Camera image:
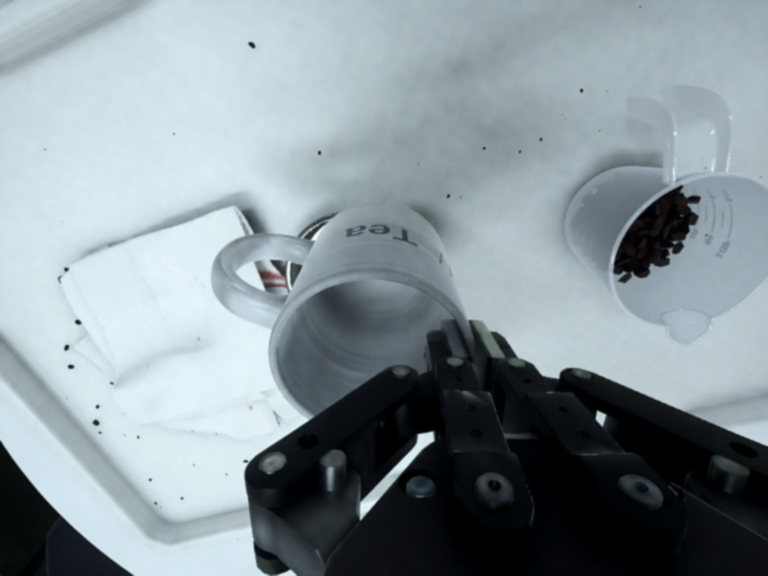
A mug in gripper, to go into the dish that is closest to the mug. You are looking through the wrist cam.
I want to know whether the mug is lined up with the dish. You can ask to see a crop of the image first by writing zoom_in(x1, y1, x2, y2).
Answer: zoom_in(190, 70, 530, 410)
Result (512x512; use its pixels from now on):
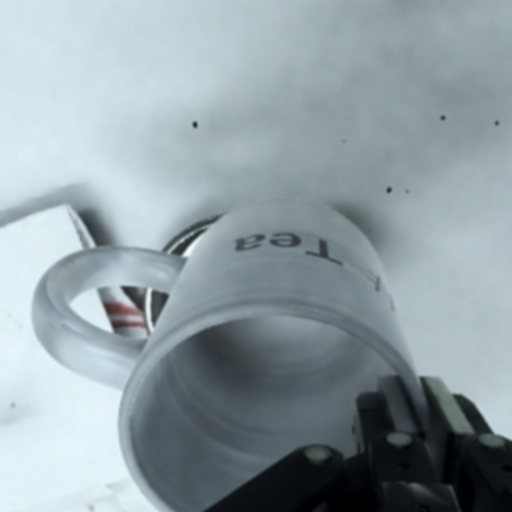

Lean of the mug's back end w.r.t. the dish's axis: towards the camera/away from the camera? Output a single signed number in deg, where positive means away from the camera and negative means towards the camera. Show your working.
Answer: If it were straight, the mug would be seen about 22° from end-on
It's seen about 24° from end-on
Its back end leans 24 - 22 = 2° away from the camera, so its leading end points towards the camera
=> +2

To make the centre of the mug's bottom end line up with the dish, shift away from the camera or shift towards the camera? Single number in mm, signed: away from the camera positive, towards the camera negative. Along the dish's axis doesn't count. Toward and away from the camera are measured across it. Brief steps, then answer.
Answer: Leading end at (284, 296), dish at (248, 318)
Gap along the axis ≈ 25.9 mm
Pushed straight in, it lands at (286, 275)
Its miss has a component of 49.6 px towards the camera
Scale that way ≈ 2.04 px/mm
Offset = 49.6 / 2.04 = 24.3 mm
=> +24.3

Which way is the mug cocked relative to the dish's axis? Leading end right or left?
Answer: Left
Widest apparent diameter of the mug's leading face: 201 px
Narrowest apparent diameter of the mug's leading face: 182 px
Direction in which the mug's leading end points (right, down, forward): [0.02, -0.46, 0.89]
